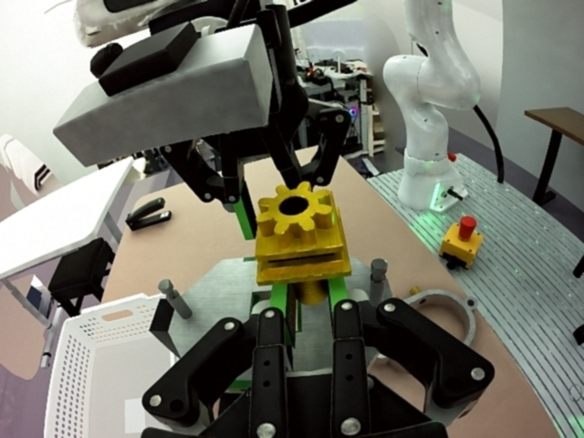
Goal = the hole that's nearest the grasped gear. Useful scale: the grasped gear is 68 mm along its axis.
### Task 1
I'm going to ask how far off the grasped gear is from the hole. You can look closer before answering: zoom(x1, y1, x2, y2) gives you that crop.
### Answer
zoom(180, 130, 410, 360)
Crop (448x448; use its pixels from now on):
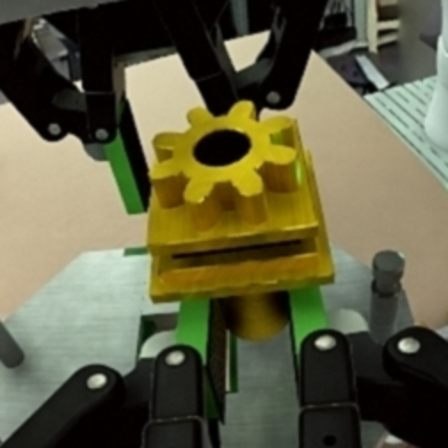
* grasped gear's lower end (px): (256, 310)
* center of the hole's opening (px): (185, 351)
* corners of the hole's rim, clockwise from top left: (141, 315), (235, 307), (237, 392), (131, 398)
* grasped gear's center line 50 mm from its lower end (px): (233, 202)
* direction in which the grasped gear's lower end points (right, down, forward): [0.16, 0.72, 0.68]
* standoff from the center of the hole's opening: 25.1 mm
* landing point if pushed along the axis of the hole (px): (264, 352)
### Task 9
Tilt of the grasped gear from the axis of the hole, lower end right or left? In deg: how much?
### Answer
right, 1.4°
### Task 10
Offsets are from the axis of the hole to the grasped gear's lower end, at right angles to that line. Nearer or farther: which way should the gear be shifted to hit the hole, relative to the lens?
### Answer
Farther
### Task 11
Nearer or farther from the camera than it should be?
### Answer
nearer
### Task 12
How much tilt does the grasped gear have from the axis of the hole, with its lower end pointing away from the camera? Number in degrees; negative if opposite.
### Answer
+5.0
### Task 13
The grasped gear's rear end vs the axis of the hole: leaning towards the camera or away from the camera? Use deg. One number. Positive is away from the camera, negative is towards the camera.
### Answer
-5.0
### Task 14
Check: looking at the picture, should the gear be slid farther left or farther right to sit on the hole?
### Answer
Farther left
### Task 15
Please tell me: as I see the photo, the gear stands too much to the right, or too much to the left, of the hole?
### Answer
Too much to the right
